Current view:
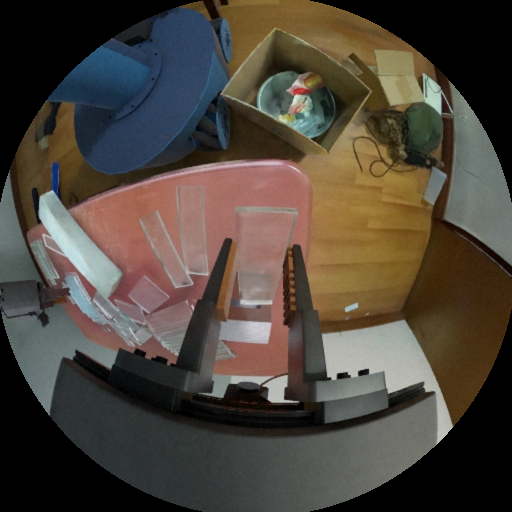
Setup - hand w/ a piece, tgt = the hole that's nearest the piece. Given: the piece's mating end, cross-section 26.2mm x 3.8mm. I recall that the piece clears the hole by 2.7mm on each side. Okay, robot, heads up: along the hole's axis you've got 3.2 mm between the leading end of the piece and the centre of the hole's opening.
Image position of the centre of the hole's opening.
(242, 303)

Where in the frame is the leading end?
(256, 302)

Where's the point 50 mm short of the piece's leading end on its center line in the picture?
(259, 268)

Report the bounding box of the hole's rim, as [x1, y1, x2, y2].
[223, 297, 261, 308]

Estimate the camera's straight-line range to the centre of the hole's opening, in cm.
15.3 cm

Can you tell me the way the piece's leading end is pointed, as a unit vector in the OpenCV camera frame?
[-0.04, 0.62, 0.78]

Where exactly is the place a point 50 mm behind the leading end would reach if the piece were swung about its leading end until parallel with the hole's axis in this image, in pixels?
(259, 248)

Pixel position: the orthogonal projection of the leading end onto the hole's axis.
(242, 300)

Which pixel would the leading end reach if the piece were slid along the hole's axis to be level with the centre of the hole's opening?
(255, 305)

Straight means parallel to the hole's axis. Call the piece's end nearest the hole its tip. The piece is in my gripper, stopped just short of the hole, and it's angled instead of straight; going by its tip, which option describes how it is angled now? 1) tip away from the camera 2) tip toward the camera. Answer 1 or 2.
1

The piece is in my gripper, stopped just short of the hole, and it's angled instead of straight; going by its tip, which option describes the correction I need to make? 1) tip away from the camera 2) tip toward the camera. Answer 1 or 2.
2

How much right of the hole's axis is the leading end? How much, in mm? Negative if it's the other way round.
11

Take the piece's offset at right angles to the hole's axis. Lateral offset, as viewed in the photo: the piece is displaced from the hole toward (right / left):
Right

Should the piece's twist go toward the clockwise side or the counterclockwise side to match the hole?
clockwise

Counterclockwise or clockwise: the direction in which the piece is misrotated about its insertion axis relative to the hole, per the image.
counterclockwise
